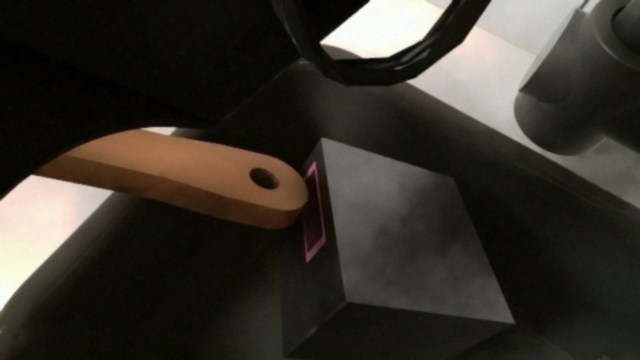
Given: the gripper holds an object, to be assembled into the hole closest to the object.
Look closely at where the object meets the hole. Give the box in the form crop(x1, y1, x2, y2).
crop(30, 10, 380, 360)
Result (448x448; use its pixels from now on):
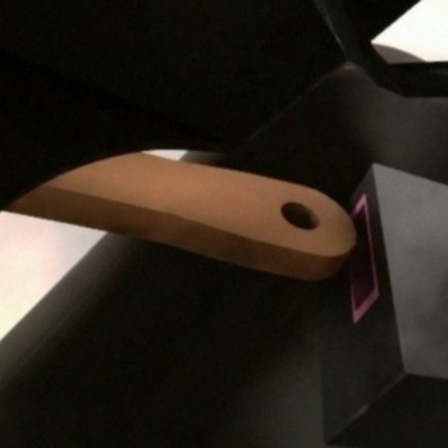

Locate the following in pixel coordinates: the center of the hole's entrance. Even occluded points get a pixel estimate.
(359,255)

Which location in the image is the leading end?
(348,240)

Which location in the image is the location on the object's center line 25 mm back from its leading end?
(242,216)

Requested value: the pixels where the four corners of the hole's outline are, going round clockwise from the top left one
(364,202), (375,288), (355,312), (347,227)

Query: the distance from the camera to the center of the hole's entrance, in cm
11.7 cm

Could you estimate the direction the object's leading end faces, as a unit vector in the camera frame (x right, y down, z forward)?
[0.86, 0.22, 0.46]

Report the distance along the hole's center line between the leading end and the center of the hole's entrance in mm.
1.7 mm

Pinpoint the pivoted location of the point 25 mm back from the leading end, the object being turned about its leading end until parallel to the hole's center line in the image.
(241,214)

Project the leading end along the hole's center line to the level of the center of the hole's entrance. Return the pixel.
(355,242)

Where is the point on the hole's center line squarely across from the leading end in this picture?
(353,253)

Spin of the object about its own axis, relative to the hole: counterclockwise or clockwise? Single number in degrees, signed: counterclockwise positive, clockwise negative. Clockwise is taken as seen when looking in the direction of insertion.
8

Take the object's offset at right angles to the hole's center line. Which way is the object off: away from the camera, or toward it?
away

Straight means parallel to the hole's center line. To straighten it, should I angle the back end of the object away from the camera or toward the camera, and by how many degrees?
Away from the camera, 4 degrees

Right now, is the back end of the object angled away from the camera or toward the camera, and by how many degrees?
Toward the camera, 4 degrees
